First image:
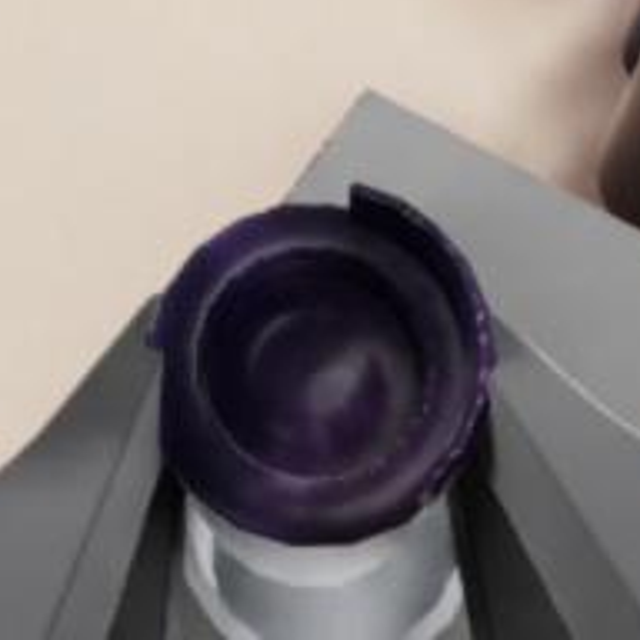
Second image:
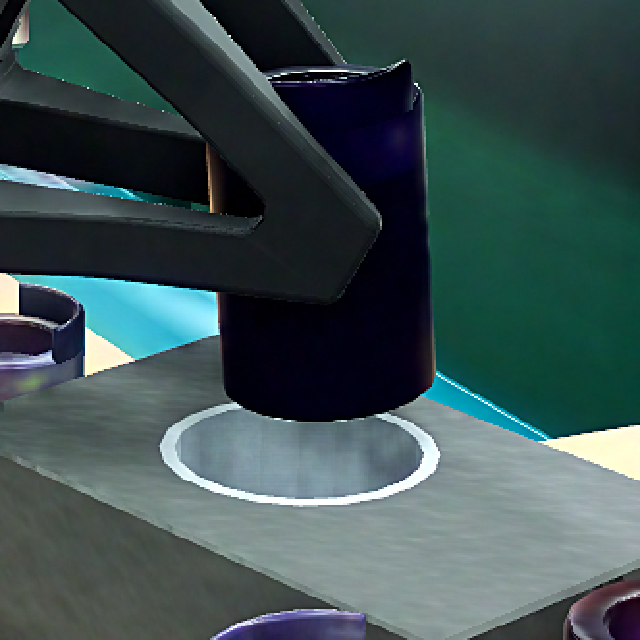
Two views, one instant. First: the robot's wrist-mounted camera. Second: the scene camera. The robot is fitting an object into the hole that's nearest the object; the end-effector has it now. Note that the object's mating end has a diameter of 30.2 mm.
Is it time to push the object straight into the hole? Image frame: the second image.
Not yet. Tilt the object's top 5° to the right, pivoting on its bottom. Shift the object 3.9 mm to the left. Then guide it straight in.

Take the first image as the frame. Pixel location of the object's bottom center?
(309, 449)

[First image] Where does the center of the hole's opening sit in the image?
(326, 499)

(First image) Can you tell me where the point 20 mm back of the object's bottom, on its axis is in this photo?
(310, 414)

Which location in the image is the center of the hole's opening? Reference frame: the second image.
(299, 449)

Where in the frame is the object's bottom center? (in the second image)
(329, 382)

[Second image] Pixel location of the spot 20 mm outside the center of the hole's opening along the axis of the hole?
(303, 319)

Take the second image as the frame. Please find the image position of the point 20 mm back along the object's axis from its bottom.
(321, 251)

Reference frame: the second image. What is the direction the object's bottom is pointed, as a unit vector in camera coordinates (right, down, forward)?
[0.07, 0.94, 0.35]

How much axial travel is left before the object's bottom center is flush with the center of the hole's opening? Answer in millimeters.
9.9 mm

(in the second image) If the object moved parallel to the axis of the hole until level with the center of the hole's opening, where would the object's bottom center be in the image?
(326, 447)

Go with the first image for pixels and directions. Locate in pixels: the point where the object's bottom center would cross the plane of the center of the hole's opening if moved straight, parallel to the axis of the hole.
(311, 469)
